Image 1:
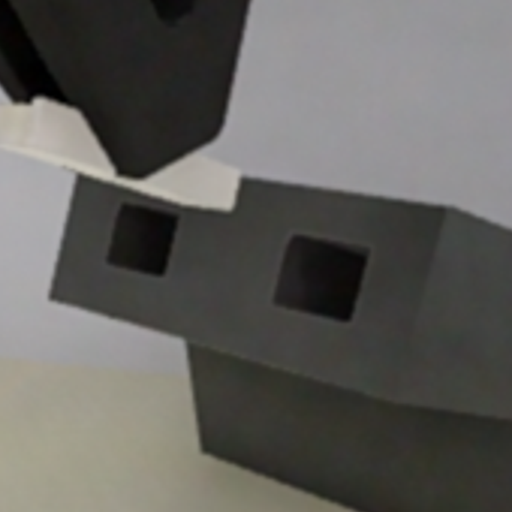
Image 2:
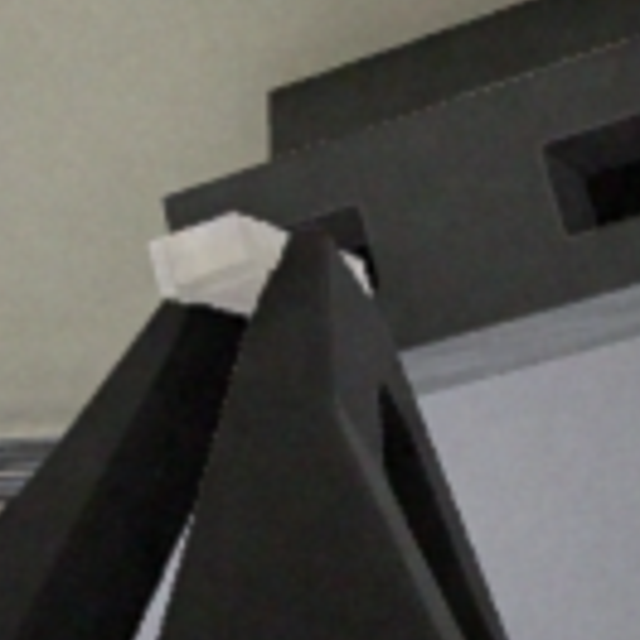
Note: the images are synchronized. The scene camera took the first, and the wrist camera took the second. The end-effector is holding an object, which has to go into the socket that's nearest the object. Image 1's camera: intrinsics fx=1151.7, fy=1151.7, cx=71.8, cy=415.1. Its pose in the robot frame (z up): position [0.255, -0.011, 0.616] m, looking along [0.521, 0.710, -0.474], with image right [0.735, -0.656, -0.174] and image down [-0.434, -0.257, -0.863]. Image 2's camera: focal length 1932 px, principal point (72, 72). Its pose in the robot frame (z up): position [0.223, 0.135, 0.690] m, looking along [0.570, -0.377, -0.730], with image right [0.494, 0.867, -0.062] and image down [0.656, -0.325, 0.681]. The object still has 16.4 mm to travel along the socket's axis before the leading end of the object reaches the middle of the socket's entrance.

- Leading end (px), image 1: (212, 187)
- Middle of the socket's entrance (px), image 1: (319, 277)
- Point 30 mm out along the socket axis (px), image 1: (158, 234)
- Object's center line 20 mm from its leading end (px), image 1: (92, 147)
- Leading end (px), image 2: (331, 295)
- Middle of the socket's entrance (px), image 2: (313, 265)
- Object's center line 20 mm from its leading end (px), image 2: (250, 270)
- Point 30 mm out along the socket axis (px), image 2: (195, 222)
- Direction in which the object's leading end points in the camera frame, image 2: [0.46, 0.21, 0.87]
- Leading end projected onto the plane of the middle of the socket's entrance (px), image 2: (387, 314)
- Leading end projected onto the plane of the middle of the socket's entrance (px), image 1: (294, 214)

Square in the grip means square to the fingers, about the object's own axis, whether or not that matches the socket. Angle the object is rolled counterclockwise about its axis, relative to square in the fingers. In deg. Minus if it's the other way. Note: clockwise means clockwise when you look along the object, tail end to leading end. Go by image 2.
1.1

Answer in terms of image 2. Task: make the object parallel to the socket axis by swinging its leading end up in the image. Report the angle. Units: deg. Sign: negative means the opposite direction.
-0.4

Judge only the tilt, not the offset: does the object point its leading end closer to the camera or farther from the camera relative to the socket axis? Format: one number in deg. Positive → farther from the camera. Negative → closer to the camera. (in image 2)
0.2

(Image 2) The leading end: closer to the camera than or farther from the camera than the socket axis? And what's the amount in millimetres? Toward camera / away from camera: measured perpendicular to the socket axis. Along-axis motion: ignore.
9.2 mm closer

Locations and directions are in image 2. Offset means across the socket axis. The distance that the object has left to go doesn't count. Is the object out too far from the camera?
No

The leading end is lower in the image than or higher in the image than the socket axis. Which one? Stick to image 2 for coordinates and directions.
Lower

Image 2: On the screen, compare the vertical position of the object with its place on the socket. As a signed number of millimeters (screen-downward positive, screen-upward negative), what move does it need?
-2.2 mm
